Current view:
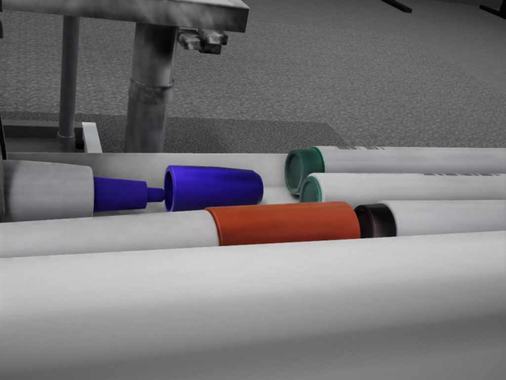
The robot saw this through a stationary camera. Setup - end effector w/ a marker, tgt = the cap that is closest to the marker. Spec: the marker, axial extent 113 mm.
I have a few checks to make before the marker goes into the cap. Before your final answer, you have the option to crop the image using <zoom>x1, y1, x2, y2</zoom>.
<zoom>50, 130, 200, 280</zoom>
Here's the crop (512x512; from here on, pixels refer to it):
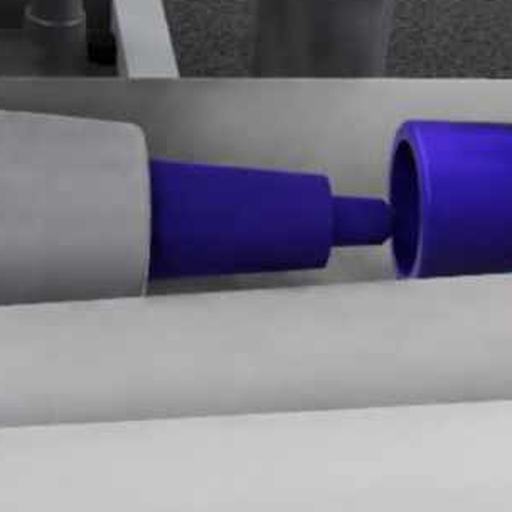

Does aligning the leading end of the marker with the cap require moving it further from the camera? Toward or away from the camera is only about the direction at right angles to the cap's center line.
Yes

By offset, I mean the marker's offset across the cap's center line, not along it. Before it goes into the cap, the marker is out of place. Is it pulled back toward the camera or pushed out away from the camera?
Pulled back

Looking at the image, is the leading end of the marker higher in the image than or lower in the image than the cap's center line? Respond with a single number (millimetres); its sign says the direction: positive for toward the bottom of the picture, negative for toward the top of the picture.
1

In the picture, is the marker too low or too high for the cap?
It's too low in the picture.

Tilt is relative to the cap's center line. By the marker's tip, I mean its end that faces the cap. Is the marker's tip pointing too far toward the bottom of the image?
Yes

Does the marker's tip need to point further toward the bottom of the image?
No

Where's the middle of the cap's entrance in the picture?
(404, 208)

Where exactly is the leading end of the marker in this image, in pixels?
(404, 221)

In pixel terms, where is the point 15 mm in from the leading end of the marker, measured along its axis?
(226, 220)

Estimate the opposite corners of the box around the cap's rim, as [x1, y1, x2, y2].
[389, 140, 420, 276]

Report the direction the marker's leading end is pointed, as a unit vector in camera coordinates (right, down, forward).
[0.93, 0.01, 0.38]

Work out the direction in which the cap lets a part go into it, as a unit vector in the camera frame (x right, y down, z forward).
[0.93, -0.02, 0.35]

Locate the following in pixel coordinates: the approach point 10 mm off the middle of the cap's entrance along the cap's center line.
(288, 210)

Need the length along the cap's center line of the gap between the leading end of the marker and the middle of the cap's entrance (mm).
0

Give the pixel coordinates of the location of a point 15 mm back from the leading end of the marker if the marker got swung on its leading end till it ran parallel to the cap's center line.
(226, 225)

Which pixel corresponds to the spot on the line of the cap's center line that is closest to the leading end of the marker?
(399, 208)

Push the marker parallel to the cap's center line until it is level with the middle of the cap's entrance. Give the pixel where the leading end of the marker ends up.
(409, 221)
